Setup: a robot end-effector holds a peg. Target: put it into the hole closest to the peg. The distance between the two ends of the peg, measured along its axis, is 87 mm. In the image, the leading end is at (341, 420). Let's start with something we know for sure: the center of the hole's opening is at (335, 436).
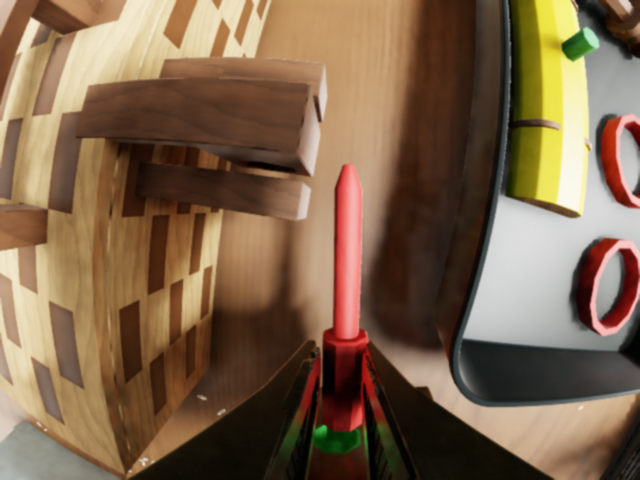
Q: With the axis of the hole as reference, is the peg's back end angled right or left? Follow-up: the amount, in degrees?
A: Left, 1 degree

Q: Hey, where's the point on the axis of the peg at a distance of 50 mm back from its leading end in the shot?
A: (346, 290)

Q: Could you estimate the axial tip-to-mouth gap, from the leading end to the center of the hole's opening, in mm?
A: 7.2 mm

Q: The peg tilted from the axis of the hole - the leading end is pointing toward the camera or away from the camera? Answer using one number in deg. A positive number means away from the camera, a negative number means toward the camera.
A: 1

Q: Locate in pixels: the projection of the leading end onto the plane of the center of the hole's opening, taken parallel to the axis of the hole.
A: (340, 434)

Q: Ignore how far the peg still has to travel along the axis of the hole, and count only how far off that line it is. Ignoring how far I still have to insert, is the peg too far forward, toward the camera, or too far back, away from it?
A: It's too far back.

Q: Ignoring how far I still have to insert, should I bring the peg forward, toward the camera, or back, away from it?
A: I should bring it forward.

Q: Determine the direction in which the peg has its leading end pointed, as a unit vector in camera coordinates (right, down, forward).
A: [0.00, 0.99, 0.12]

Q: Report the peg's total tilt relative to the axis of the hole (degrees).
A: 1 degree
